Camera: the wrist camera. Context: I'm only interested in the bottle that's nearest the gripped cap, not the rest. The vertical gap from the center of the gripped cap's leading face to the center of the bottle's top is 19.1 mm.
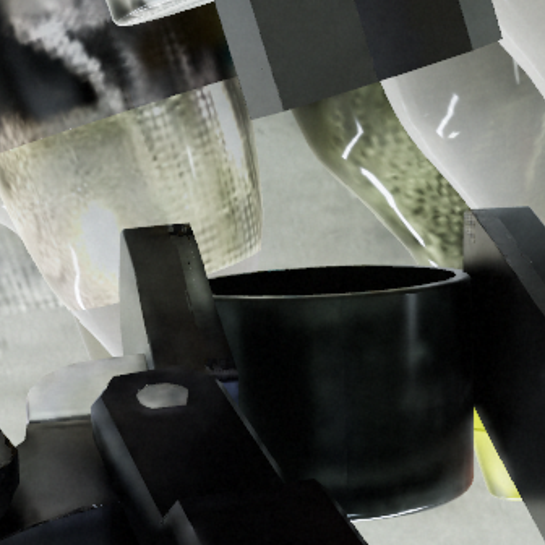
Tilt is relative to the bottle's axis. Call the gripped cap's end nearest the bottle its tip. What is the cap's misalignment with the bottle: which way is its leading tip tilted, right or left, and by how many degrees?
Right, 14 degrees
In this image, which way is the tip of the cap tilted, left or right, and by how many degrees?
Right, 14 degrees
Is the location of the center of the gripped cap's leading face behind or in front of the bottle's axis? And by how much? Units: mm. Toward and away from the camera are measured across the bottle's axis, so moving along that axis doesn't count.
Can't tell exactly from this view: somewhere between 12.0 mm in front and 7.0 mm behind. I'd look again from closer, or from another side.
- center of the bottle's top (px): (374, 80)
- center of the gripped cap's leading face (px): (319, 278)
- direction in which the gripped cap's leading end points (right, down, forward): [-0.07, -0.99, -0.13]
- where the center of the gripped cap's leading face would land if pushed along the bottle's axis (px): (269, 115)
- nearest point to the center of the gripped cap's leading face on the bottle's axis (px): (422, 243)
